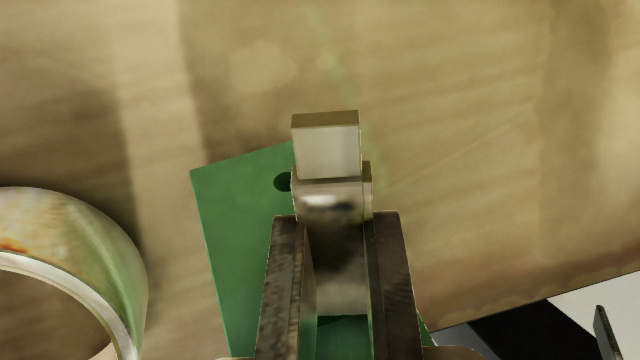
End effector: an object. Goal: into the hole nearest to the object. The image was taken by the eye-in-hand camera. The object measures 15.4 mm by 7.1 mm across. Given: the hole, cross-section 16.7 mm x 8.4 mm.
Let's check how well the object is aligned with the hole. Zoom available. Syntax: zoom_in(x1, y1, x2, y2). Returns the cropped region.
zoom_in(230, 130, 460, 360)
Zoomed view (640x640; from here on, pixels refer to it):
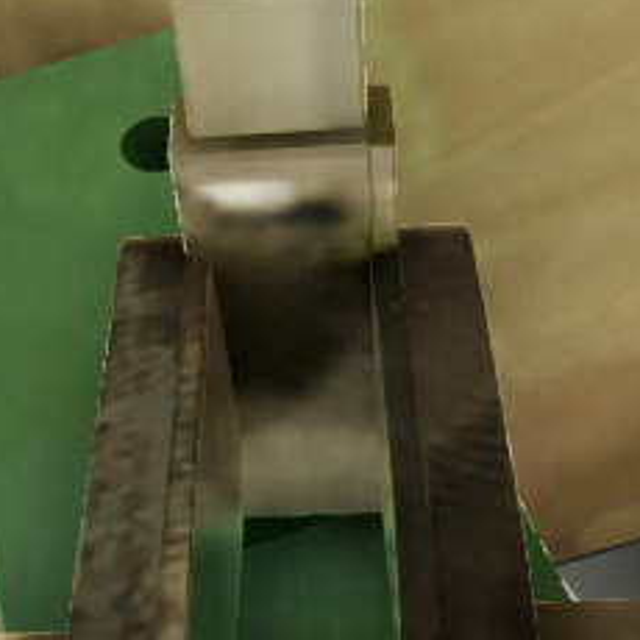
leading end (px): [316, 487]
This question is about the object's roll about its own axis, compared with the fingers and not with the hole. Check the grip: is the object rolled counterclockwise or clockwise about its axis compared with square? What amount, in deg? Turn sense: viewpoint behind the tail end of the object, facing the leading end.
clockwise, 1 deg
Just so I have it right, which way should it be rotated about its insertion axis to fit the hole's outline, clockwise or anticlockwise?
Anticlockwise
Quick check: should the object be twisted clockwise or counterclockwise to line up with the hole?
counterclockwise
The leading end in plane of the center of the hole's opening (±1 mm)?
yes
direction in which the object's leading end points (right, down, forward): [0.09, 0.75, 0.66]
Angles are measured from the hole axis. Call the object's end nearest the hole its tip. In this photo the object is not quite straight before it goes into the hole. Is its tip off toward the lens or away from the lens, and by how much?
Toward the lens, 7°
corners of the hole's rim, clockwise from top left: [194, 477], [365, 417], [401, 494], [223, 559]
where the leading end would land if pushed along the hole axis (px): [317, 489]
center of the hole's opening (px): [296, 486]
